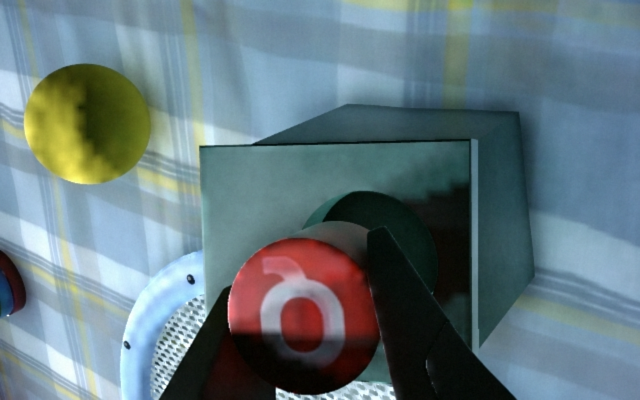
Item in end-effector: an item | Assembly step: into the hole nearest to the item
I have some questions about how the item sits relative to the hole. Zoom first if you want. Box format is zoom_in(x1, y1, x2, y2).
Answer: zoom_in(150, 30, 520, 400)
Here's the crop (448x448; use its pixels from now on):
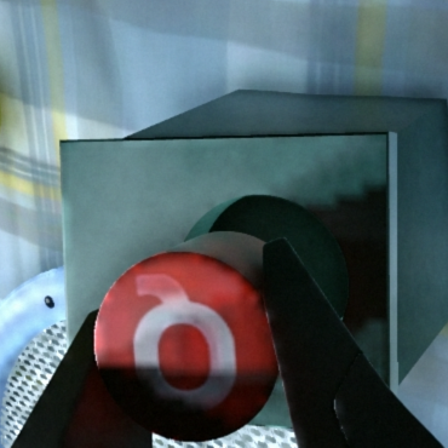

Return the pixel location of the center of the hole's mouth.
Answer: (259, 282)

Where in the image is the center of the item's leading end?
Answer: (228, 309)

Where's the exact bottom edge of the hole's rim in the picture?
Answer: (259, 369)

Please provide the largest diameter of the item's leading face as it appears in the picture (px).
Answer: 160 px

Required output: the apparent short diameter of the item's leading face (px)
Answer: 150 px

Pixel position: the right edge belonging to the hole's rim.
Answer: (348, 287)

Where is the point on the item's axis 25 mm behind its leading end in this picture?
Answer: (190, 342)

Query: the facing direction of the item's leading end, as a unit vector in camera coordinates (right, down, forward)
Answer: [0.27, -0.08, 0.96]

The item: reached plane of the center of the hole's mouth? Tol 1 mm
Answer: yes

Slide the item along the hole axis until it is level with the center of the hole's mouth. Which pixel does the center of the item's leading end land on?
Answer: (229, 308)

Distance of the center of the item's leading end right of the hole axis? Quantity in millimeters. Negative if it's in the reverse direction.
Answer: -5.7

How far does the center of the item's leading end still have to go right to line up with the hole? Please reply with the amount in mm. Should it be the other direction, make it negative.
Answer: 5.7

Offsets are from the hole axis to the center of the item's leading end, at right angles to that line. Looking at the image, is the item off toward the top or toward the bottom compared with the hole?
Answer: It's off toward the bottom of the image.

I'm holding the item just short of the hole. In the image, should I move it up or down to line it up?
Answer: up

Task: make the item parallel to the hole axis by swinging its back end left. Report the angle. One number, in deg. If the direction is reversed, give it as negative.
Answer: 0

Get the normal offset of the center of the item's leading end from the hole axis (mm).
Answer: 7.7 mm
